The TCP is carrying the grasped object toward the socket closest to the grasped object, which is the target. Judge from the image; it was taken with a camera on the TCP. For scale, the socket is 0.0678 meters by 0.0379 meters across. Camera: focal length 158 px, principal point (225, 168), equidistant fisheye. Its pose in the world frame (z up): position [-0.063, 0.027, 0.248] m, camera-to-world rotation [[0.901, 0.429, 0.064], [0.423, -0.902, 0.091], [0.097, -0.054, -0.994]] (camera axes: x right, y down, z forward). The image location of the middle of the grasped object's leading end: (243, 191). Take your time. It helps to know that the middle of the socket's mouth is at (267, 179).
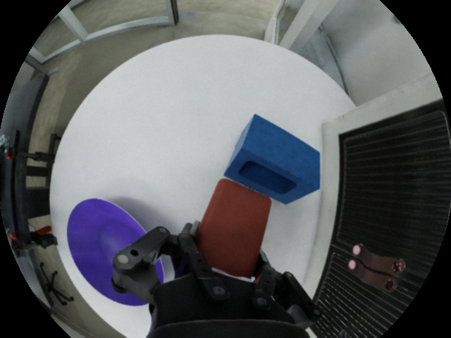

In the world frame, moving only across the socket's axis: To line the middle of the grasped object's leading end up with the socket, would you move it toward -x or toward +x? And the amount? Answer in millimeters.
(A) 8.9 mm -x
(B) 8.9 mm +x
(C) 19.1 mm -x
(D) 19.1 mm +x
D

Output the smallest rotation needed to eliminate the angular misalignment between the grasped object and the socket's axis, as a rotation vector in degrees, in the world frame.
[2, 0, 0]

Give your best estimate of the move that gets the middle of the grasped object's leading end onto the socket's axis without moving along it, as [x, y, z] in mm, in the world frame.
[19.1, 6.1, 12.9]

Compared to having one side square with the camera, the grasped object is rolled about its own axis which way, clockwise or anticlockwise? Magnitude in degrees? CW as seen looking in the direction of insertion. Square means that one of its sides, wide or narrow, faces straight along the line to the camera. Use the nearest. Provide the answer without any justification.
Clockwise, 13°

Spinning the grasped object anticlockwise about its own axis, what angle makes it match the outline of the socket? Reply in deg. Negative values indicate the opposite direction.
-2

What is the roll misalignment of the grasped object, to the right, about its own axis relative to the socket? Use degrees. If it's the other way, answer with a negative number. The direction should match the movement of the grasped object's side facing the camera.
-2

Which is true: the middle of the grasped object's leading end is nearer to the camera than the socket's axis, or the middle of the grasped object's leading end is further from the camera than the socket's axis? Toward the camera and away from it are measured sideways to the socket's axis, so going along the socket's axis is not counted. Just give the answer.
Further

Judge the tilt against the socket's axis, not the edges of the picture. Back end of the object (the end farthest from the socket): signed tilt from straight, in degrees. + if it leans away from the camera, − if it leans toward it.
-2°

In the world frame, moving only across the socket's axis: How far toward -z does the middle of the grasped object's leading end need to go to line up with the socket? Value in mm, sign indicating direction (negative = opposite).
-12.9

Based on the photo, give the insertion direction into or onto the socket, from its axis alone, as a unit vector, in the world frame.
[0.00, 0.90, -0.43]

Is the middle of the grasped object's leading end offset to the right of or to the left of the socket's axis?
Left

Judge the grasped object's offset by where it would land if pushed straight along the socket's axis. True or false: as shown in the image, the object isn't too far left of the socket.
False

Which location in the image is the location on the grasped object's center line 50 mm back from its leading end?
(230, 232)

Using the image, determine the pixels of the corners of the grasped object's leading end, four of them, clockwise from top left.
(223, 176), (271, 196), (260, 204), (218, 186)

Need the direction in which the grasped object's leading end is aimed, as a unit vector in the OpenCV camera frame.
[0.32, -0.78, 0.54]

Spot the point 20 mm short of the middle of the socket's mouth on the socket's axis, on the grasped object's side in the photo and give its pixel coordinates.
(263, 194)

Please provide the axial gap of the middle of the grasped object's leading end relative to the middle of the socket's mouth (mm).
20.1 mm

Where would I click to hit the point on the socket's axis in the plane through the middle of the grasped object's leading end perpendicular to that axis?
(263, 194)

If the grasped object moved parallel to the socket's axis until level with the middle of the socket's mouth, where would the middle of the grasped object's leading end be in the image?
(248, 177)

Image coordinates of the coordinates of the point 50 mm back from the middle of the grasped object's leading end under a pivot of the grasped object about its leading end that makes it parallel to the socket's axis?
(229, 232)
